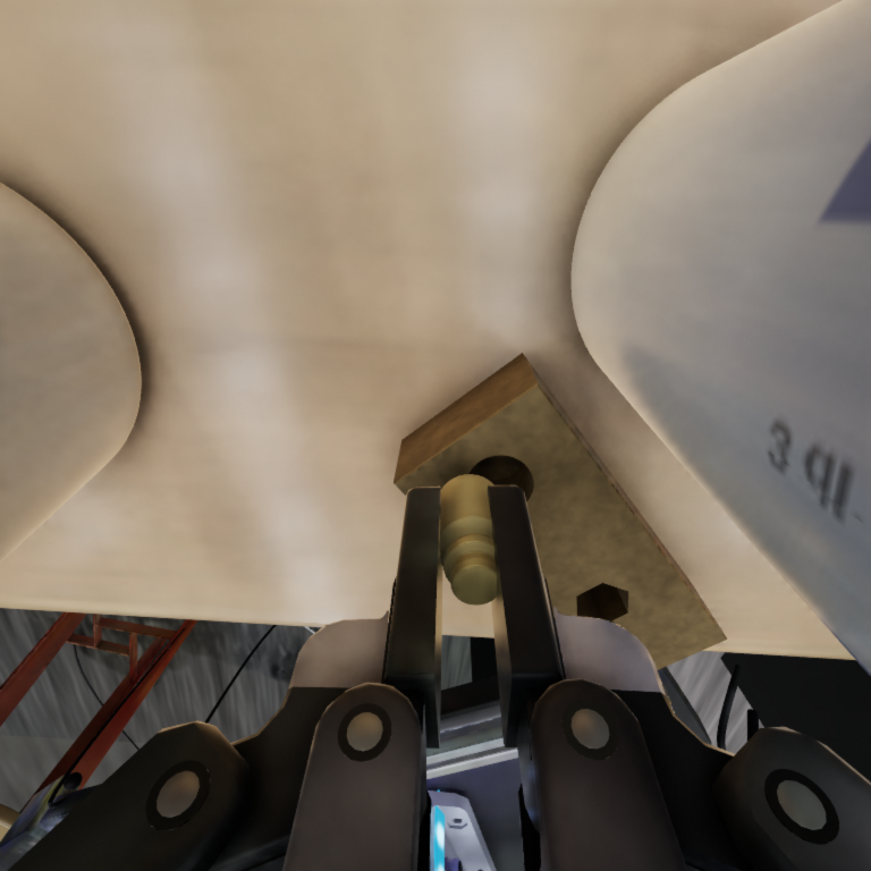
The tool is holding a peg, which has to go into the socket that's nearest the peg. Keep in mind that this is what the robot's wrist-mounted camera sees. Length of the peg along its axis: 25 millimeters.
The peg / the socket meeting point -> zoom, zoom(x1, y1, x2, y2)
zoom(370, 400, 620, 650)
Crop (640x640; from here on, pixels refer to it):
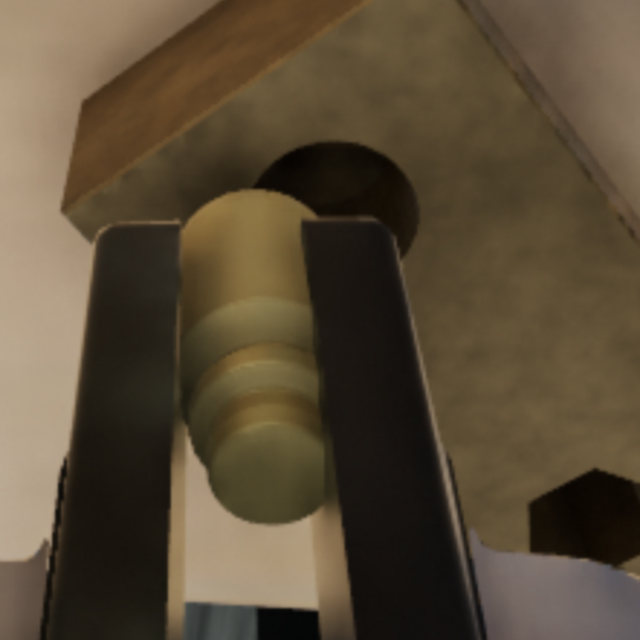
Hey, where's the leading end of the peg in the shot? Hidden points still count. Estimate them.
(254, 257)
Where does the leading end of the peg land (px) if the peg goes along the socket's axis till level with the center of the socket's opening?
(250, 204)
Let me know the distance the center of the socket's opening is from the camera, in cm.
10.8 cm
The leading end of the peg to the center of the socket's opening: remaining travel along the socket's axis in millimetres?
8.2 mm
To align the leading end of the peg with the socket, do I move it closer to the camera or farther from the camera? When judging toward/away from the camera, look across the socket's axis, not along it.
farther
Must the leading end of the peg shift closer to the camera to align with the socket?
no
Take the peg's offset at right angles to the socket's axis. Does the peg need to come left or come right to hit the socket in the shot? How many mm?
Right, 7.0 mm
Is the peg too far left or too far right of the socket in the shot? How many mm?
Left, 7.0 mm
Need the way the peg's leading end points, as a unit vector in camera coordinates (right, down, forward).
[0.03, -0.41, 0.91]
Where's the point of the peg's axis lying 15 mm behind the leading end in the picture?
(261, 371)
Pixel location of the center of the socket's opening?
(332, 218)
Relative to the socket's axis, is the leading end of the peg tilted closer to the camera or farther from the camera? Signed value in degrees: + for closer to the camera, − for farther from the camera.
-2
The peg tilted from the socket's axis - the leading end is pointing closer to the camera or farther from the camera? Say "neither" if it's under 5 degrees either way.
neither
